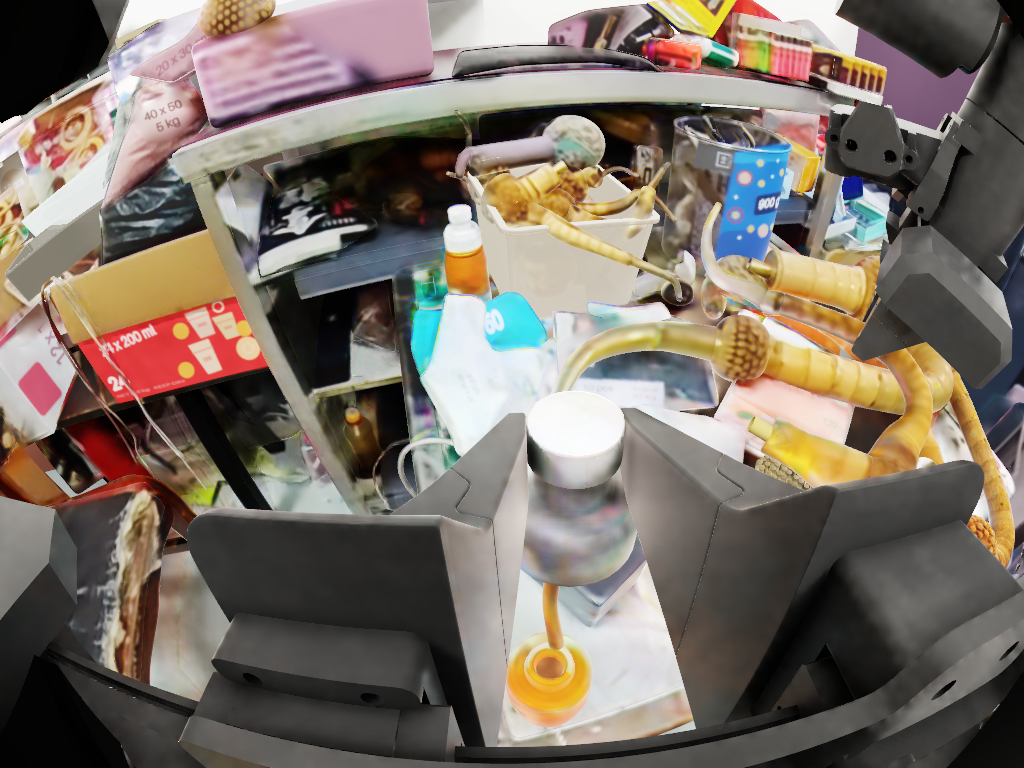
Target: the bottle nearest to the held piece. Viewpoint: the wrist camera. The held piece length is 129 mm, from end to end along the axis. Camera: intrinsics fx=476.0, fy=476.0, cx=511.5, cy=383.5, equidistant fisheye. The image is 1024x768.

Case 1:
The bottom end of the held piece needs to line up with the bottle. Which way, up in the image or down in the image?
down

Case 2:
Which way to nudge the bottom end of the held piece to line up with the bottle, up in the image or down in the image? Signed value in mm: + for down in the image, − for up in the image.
7.4

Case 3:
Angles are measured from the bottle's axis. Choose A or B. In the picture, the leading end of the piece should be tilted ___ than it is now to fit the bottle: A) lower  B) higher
B

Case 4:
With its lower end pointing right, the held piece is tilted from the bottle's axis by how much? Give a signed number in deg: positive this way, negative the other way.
0

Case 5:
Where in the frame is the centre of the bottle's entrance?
x=550, y=663

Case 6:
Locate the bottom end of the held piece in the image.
x=556, y=643

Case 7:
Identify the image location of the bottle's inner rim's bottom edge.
x=550, y=678

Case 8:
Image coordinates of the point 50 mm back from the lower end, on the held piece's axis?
x=560, y=591

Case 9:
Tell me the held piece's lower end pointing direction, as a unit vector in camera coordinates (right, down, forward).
[0.05, 0.80, 0.60]

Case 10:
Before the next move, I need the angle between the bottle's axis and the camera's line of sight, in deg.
11 degrees

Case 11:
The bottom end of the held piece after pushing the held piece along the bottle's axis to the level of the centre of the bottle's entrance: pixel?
x=555, y=647

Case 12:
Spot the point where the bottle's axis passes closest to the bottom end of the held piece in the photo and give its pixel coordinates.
x=550, y=660
